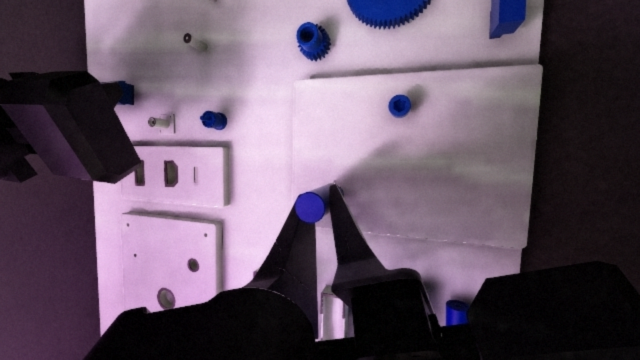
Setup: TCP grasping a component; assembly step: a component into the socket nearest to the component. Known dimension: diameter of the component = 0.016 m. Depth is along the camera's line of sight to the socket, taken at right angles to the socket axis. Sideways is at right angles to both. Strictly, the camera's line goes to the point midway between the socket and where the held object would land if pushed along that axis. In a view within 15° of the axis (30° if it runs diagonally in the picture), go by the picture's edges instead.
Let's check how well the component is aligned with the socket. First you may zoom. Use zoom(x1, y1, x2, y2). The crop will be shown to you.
zoom(280, 140, 380, 240)
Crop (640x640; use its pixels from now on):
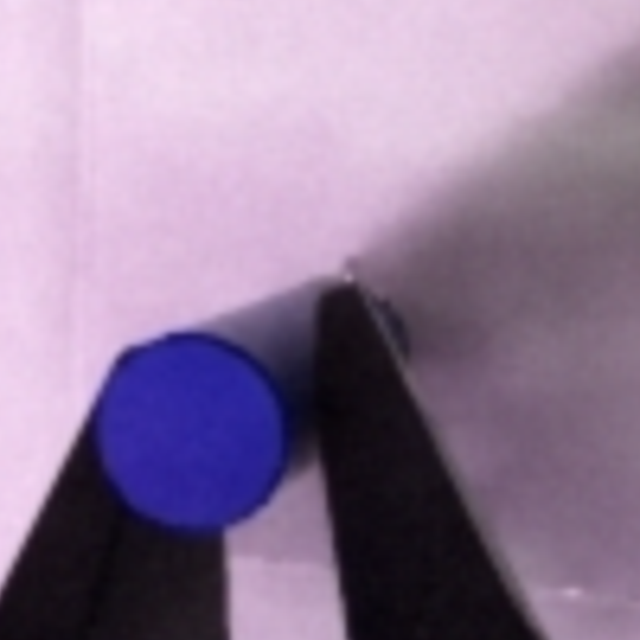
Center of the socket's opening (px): (334,352)
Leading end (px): (331,353)
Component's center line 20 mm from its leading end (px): (283,381)
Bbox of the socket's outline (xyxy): [262, 276, 408, 427]
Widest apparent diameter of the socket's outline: 152 px
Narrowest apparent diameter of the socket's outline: 144 px
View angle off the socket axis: 17°
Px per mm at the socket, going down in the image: 9.1
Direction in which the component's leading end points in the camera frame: [0.27, -0.08, 0.96]
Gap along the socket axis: 8.5 mm
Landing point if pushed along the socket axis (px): (352,343)
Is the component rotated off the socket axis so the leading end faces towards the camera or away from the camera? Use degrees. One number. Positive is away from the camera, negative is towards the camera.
2
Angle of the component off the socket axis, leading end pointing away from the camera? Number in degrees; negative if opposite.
2
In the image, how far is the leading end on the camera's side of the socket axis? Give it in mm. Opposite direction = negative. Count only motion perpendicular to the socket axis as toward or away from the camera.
2.3
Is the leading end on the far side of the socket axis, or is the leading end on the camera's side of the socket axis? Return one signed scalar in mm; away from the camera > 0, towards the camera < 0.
-2.3
